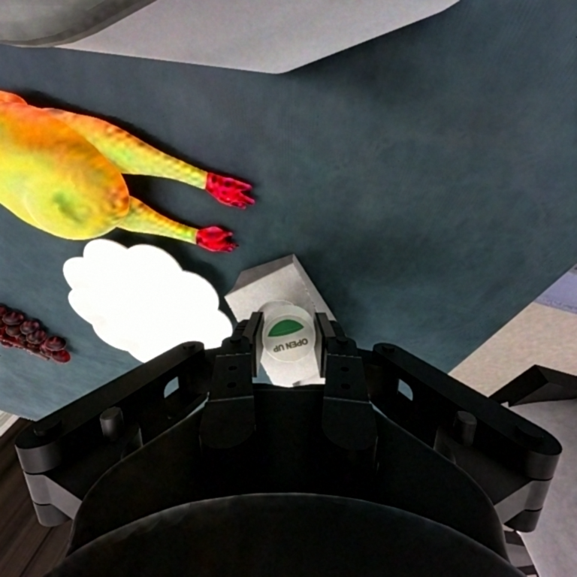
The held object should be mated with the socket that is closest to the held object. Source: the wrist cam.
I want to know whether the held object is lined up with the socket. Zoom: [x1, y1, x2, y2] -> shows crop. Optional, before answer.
[220, 240, 350, 370]
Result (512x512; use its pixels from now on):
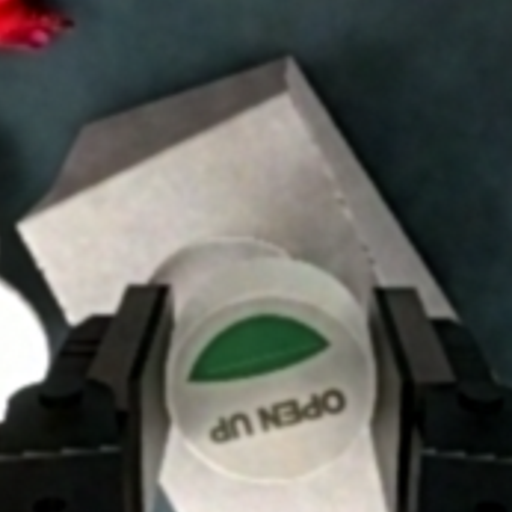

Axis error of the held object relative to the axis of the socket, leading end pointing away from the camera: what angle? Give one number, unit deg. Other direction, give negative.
-4

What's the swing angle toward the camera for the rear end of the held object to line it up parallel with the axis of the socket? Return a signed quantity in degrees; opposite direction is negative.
+4

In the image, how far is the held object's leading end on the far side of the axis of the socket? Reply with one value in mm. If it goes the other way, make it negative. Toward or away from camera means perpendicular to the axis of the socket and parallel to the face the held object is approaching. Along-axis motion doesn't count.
-7.8

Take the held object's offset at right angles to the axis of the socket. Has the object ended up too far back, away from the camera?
No
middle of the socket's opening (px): (231, 329)
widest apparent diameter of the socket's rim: 193 px
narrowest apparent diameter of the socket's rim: 184 px
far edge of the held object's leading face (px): (267, 441)
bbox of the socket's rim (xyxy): [134, 235, 327, 420]
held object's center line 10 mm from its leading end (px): (270, 379)
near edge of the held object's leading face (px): (274, 256)
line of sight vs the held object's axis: 24°
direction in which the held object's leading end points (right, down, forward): [0.00, -0.26, 0.96]
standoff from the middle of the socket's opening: 32.9 mm
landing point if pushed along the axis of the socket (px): (269, 291)
